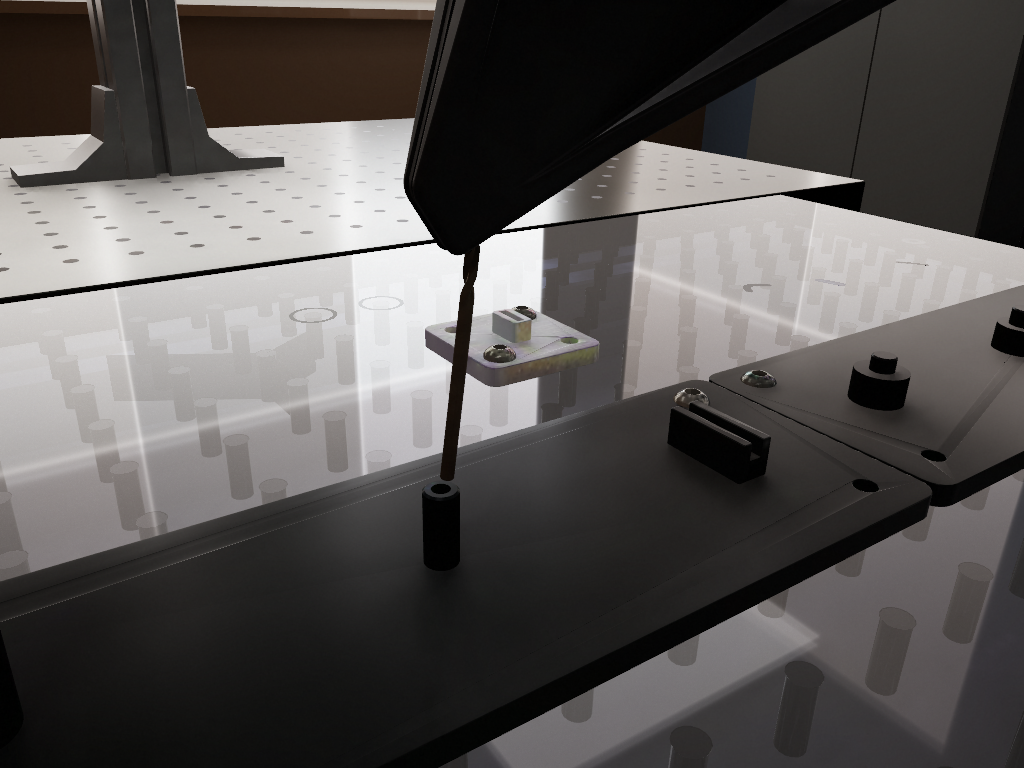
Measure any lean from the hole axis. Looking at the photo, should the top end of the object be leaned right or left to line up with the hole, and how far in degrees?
Left, 6°

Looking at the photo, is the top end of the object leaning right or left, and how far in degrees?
Right, 6°

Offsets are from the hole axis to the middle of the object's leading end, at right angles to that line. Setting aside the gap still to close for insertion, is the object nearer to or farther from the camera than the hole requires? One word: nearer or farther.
nearer

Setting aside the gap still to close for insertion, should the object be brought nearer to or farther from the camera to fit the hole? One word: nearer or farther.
farther

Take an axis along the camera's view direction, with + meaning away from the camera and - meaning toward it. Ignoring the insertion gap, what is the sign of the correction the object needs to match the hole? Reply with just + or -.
+

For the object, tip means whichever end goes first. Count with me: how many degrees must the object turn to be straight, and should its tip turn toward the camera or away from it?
7 degrees, away from the camera.

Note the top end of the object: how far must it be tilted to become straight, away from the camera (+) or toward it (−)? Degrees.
-7°

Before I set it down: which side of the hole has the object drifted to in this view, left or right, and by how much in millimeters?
Right, 1.0 millimeters

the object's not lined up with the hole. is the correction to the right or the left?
to the left

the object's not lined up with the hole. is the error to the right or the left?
to the right
